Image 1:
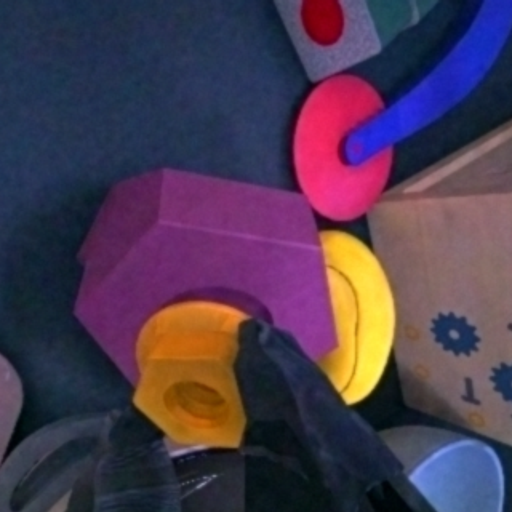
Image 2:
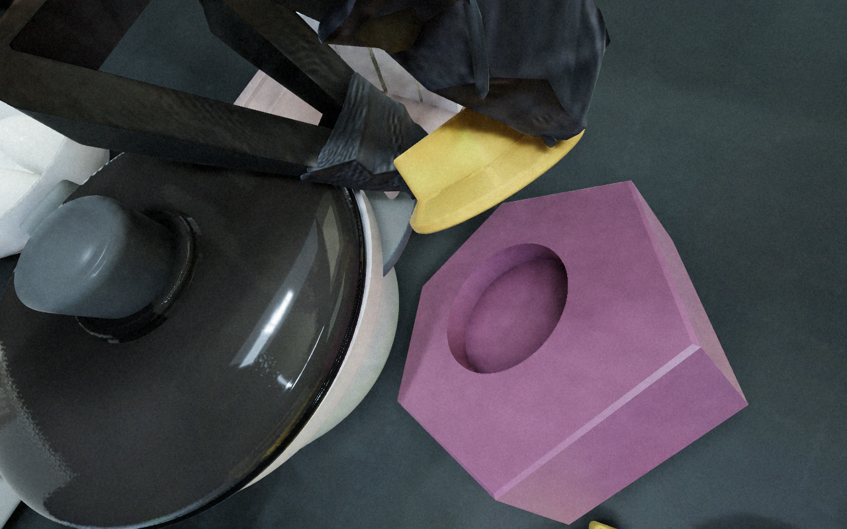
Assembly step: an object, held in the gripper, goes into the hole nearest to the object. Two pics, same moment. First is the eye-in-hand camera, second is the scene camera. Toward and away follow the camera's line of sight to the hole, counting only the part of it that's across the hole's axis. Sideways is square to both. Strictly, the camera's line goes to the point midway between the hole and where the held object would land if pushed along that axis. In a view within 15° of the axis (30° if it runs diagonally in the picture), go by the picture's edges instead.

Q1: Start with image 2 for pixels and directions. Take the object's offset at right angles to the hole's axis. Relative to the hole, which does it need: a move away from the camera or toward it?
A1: away
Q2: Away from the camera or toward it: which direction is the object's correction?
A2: Away from the camera.
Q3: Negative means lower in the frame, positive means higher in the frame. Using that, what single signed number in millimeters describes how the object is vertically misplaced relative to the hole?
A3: +18.5 mm
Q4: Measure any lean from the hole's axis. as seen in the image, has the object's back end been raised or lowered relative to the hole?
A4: it's been raised.
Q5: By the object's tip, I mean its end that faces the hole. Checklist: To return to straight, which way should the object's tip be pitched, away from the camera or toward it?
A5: The tip should be pitched 10° away from the camera.
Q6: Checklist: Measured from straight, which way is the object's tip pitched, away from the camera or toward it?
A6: The tip is pitched 10° toward the camera.
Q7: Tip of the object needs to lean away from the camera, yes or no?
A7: Yes
